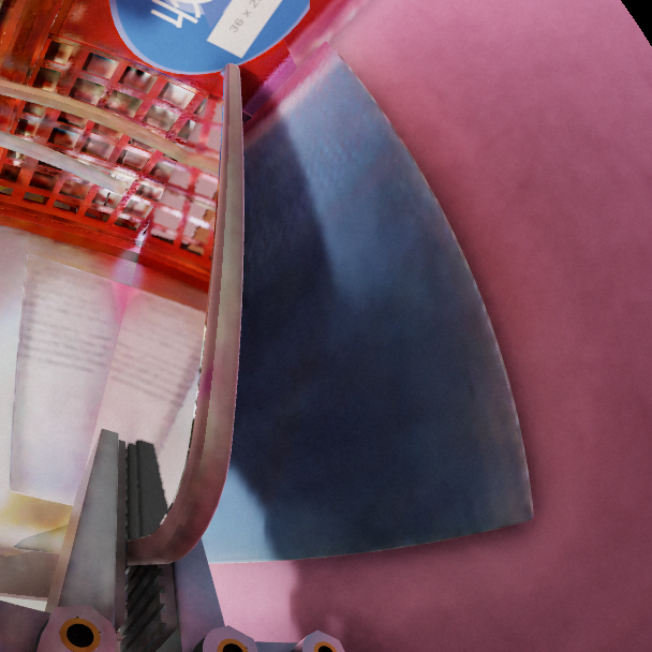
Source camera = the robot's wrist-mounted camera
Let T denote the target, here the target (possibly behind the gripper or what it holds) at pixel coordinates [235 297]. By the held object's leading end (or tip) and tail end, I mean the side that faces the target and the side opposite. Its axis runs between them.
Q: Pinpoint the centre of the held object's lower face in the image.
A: (166, 293)

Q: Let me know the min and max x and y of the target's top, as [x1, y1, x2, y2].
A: [120, 36, 533, 560]

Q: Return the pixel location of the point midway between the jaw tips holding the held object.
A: (125, 478)

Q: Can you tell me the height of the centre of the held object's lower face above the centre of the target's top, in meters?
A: 0.023 m

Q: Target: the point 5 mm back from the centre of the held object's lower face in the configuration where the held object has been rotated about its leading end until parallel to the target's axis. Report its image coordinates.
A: (154, 288)

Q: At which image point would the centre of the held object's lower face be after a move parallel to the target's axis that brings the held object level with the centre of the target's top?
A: (217, 313)

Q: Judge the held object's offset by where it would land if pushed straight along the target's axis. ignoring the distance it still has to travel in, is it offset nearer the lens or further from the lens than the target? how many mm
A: further from the lens, 7 mm

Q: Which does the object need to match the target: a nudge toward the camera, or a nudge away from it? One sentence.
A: It needs a nudge toward the camera.

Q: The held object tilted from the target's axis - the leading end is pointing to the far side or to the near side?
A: Near side

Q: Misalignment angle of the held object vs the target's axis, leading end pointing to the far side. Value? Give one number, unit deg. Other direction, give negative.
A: -13

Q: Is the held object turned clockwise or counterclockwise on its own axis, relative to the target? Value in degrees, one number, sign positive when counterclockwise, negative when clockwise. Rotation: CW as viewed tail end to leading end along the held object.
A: 1

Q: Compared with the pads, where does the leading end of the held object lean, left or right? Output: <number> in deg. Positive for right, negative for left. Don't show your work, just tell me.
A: 90
